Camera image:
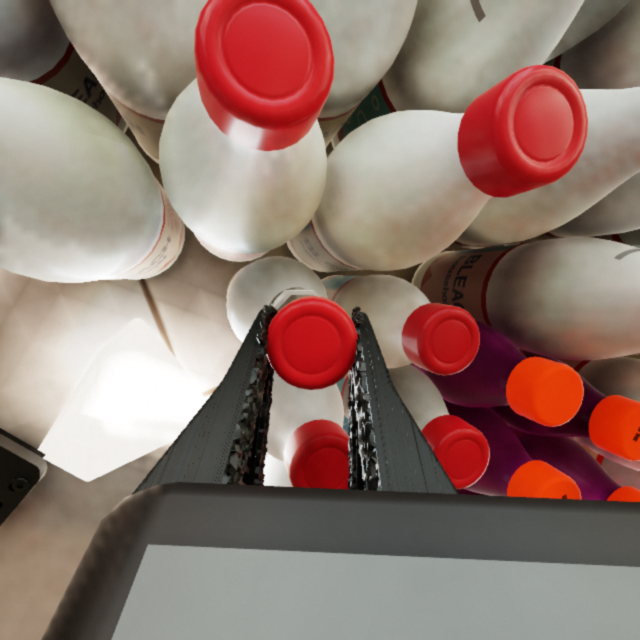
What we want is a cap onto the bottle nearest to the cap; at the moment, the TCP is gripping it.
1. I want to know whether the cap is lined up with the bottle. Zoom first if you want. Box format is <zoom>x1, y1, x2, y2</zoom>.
<zoom>240, 250, 390, 400</zoom>
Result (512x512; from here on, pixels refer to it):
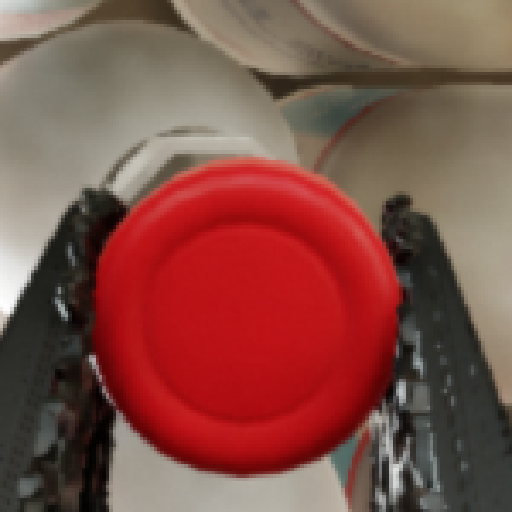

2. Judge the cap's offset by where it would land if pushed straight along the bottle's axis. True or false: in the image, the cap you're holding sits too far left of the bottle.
False

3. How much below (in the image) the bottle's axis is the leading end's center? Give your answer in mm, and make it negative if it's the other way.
4.7

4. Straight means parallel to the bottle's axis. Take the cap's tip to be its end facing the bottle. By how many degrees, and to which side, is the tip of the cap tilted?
14.5° to the right

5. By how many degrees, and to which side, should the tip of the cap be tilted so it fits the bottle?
14.5° to the left
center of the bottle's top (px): (213, 243)
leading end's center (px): (248, 303)
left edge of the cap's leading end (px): (101, 304)
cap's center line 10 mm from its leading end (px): (245, 318)
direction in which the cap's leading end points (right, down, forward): [0.00, -0.09, 1.00]
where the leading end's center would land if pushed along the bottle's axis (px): (225, 286)
